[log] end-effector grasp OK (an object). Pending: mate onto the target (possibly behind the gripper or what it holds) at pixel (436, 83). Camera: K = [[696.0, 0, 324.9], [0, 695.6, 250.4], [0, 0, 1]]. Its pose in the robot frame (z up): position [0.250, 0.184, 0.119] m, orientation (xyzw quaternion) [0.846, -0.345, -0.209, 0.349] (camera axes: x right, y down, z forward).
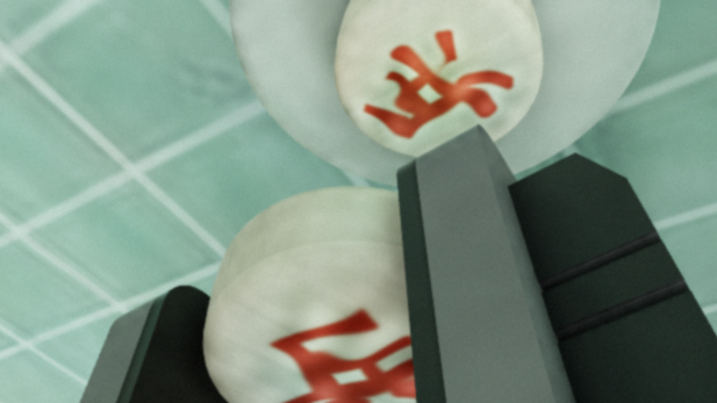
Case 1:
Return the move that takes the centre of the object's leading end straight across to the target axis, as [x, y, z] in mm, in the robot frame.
[6.9, -3.7, 0.0]
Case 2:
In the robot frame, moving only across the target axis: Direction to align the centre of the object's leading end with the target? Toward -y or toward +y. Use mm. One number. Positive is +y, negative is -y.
-4
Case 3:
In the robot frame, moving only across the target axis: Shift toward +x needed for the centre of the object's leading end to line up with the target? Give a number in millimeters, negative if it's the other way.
7
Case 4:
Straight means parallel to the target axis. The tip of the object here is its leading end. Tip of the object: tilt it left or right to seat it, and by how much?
Right by 4°
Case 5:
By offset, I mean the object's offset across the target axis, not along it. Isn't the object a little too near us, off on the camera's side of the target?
No
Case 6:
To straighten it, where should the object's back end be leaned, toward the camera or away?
It should be leaned away from the camera.
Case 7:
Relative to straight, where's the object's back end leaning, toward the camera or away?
It's leaning toward the camera.
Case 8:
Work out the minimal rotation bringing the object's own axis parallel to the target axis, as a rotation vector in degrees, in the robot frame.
[3, -9, 0]
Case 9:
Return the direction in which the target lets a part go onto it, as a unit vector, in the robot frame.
[0.00, 0.00, -1.00]
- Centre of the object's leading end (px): x=351, y=290
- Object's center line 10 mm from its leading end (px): x=350, y=371
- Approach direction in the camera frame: [0.11, -0.74, 0.67]
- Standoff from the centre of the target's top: 31 mm
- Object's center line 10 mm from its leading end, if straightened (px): x=341, y=381
